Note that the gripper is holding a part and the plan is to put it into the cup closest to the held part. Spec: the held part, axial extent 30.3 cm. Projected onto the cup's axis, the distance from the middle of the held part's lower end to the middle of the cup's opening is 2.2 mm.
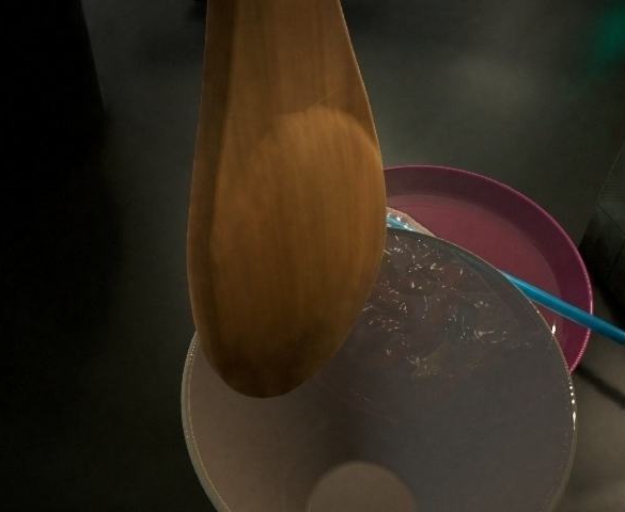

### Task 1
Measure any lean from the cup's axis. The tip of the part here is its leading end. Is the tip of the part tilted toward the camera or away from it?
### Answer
toward

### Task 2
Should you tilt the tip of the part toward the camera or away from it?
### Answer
away

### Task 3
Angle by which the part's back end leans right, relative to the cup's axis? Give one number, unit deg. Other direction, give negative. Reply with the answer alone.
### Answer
-0.5

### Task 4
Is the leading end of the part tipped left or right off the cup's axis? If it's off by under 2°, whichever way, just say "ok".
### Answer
ok

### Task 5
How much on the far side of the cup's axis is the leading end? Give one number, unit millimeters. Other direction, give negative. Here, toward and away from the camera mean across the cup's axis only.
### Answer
-0.1

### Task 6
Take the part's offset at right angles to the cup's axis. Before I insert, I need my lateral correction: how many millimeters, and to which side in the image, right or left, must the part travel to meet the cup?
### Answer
17.3 mm, right
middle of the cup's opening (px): (370, 374)
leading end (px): (301, 374)
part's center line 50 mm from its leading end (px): (280, 218)
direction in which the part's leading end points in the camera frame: [0.09, 0.75, 0.66]
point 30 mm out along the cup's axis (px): (373, 314)
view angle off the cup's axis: 24.6°
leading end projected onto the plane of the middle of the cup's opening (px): (302, 378)
